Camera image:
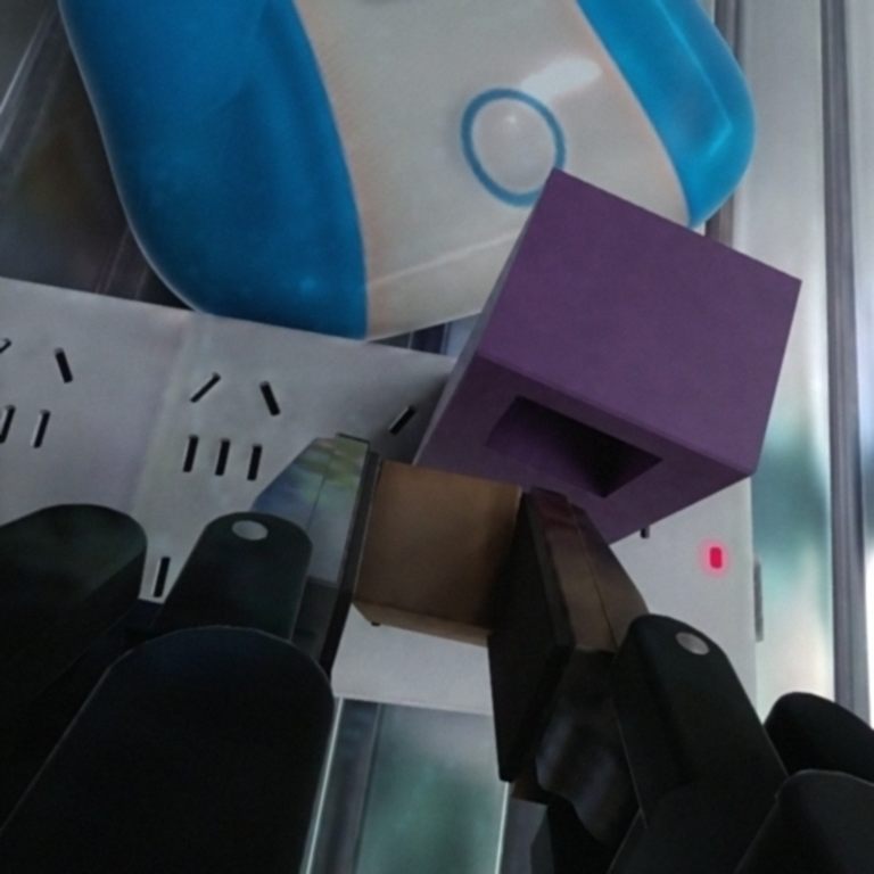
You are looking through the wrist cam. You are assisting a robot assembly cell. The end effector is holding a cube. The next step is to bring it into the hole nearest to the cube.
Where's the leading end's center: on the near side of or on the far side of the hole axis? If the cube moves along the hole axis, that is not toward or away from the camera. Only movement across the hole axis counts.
Far side
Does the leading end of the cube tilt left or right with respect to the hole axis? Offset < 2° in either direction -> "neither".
Left
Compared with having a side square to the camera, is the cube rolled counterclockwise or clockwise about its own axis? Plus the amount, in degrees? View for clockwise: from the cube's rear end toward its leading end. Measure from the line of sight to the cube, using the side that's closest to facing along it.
6° counterclockwise
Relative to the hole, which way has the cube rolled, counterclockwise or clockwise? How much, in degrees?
14° counterclockwise
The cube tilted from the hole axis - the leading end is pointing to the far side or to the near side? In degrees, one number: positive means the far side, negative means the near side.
-1
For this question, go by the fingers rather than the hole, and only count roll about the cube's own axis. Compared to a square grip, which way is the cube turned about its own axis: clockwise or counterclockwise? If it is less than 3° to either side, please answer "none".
Counterclockwise
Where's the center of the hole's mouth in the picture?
[564, 451]
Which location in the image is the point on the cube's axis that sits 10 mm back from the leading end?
[438, 559]
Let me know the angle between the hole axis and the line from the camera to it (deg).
66
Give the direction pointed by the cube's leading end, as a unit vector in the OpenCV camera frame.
[0.22, -0.91, 0.36]
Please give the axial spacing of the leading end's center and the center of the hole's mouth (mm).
9.8
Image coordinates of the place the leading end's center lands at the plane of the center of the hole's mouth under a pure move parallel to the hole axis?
[476, 436]
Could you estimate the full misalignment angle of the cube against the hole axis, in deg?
9
